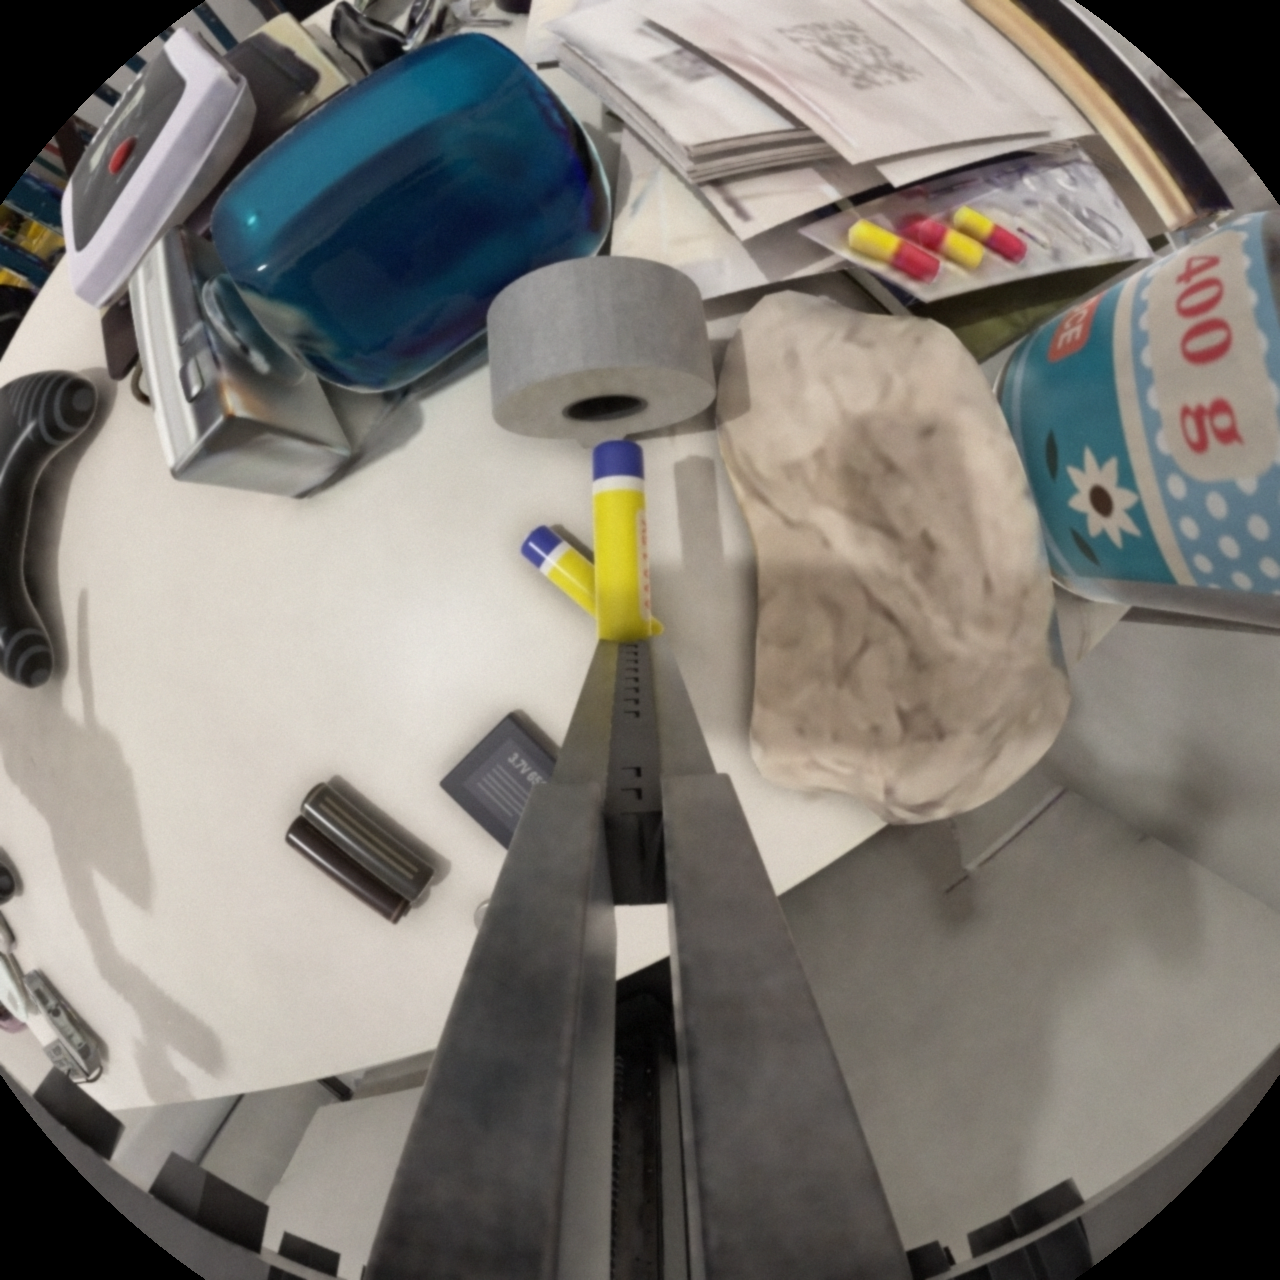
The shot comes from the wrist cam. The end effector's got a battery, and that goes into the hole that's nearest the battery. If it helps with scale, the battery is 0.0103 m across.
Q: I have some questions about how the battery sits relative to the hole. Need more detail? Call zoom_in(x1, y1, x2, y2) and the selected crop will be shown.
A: zoom_in(470, 260, 810, 600)
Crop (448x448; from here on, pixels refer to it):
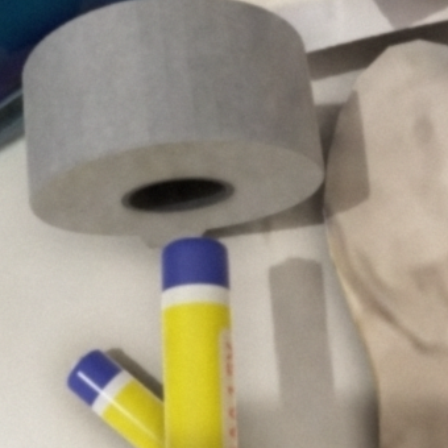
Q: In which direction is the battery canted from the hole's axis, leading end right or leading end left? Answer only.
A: Right
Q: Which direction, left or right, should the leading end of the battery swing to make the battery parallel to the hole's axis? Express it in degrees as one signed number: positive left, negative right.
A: 4
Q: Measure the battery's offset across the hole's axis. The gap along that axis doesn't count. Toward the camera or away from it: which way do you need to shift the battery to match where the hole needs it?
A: Away
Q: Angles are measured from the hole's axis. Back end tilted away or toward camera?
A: toward
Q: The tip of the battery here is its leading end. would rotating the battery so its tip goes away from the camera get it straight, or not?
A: no
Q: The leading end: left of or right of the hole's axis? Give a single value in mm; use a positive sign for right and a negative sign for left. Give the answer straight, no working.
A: 2
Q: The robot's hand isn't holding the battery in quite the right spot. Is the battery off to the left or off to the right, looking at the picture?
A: It's off to the right.
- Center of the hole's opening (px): [177, 196]
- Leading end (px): [194, 239]
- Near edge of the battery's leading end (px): [193, 228]
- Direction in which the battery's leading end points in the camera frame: [-0.04, -1.00, -0.01]
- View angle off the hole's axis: 72°
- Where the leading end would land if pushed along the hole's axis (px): [188, 184]
